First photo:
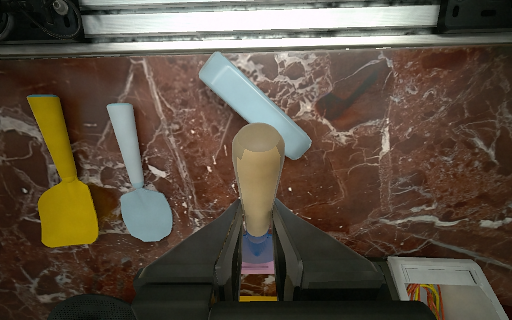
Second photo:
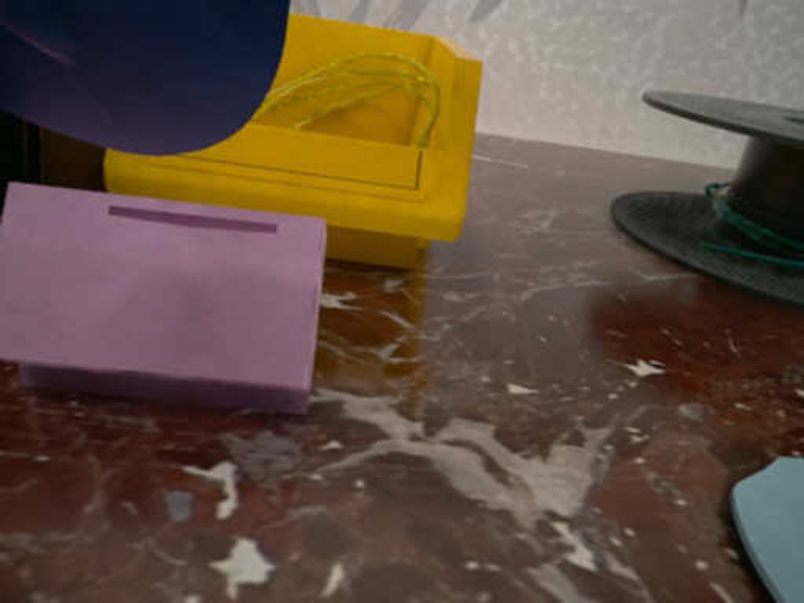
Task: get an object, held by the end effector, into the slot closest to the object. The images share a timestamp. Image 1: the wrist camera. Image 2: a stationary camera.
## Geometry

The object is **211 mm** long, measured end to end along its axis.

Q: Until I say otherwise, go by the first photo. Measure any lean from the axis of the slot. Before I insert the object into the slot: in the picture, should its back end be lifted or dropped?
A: Lifted

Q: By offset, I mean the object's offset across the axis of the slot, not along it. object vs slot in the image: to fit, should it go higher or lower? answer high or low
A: high

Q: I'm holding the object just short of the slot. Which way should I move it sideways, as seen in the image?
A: Left.

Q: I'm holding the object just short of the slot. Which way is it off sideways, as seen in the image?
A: Right.
